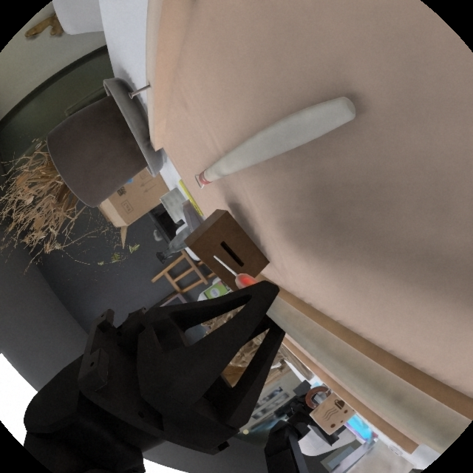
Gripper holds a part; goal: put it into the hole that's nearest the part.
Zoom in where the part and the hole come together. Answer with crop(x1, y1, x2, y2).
crop(190, 220, 290, 320)
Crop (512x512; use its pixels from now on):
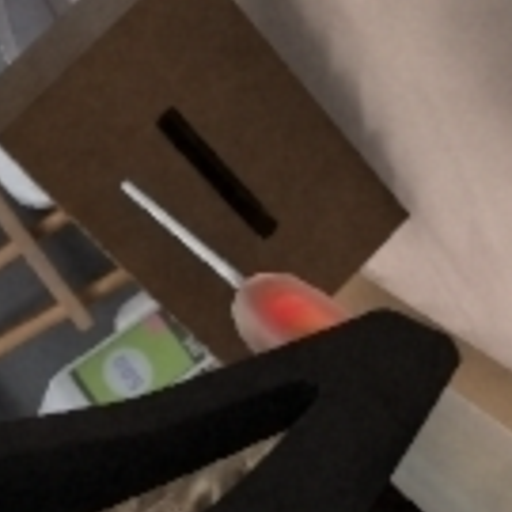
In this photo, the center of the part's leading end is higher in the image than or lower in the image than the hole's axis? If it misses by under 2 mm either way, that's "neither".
lower
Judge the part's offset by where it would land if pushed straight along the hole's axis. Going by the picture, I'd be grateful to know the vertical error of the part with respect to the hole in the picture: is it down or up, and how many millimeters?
Down, 9 mm
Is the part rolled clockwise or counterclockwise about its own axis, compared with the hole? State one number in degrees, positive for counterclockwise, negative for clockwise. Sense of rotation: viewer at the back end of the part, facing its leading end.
6
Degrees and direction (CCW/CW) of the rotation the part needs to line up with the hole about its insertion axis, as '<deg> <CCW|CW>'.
6 CW
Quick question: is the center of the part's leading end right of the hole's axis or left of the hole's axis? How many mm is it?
left, 9 mm
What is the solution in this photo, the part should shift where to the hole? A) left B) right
B
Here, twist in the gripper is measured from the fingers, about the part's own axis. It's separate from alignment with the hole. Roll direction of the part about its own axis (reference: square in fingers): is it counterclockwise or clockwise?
counterclockwise
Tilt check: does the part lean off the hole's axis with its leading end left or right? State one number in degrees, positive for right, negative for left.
0
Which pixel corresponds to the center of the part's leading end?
[176, 226]
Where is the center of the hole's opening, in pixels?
[219, 176]
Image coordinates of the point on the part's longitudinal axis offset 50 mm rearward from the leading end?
[283, 318]
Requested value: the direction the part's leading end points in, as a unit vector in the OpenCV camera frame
[-0.37, -0.16, 0.91]
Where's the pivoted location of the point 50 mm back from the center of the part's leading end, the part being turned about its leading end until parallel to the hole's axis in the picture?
[284, 319]
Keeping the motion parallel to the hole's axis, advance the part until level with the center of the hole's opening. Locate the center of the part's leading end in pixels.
[175, 225]
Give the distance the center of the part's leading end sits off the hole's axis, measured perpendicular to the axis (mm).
13 mm
